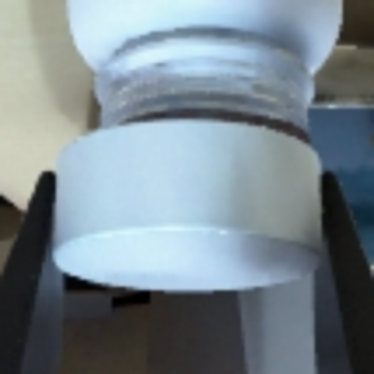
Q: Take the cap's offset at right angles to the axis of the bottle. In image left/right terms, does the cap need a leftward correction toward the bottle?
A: No
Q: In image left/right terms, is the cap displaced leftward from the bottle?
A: Yes
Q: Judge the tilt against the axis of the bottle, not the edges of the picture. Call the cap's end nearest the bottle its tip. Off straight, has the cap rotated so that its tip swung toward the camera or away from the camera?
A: Toward the camera
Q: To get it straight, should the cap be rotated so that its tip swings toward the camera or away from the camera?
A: Away from the camera
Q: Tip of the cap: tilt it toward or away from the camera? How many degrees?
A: Away, 1.8°
